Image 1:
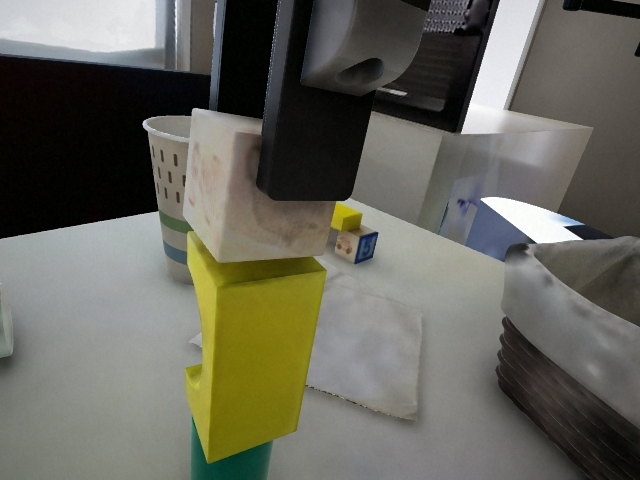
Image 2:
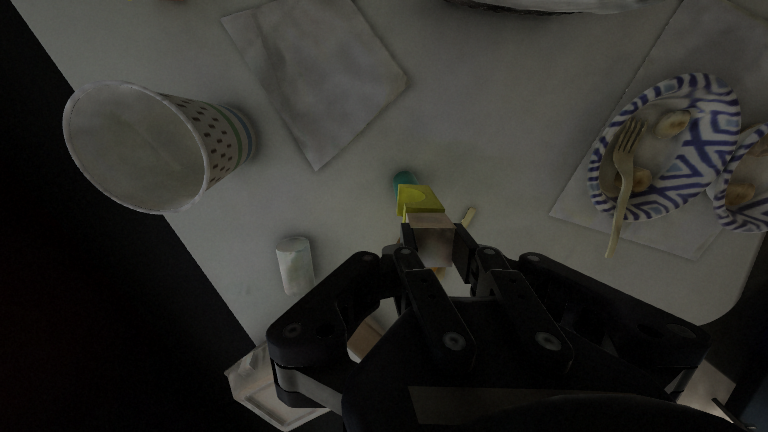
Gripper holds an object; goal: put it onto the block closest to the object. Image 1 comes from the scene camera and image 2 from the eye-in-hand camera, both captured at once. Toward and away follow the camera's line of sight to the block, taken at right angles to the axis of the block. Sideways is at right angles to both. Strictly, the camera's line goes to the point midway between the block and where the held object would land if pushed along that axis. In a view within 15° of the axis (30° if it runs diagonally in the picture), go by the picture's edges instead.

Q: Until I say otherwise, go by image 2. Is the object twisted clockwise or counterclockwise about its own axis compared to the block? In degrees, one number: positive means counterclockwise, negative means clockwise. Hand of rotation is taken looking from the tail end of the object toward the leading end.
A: 3
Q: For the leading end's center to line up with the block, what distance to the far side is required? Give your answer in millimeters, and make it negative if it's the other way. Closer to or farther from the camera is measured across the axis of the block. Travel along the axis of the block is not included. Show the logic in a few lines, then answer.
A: Image 2: leading end at x=424, y=230, block at x=423, y=226
Image 1: leading end at x=251, y=235, block at x=255, y=250
Let g be the gap along the axis, d the offset away from image 2's camera, and s the offset to the right in image 2
s ≈ -0.4 mm
In image 2 it looks 3.5 mm out along the axis: 0.47 g + 0.88 d = 3.5
In image 1 it looks 3.7 mm out along the axis: 0.89 g - 0.35 d - 0.29 s = 3.7
Solving: g = 4.6 mm, d = 1.5 mm
So: -1.5
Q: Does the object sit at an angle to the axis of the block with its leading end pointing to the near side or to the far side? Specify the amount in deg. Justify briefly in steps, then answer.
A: If it were straight, the object would be seen about 29° from end-on
It's seen about 25° from end-on
Its tail end leans 29 - 25 = 4° to the near side, so its leading end points to the far side
So: far side, 4°
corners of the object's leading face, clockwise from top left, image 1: x=181, y=215, x=274, y=215, x=324, y=256, x=217, y=264
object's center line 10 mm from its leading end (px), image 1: x=257, y=199
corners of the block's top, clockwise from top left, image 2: x=405, y=207, x=445, y=208, x=439, y=243, x=402, y=242
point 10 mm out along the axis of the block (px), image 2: x=425, y=232
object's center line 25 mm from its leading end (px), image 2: x=431, y=245
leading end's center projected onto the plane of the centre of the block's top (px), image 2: x=423, y=227
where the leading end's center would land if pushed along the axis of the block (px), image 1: x=250, y=251
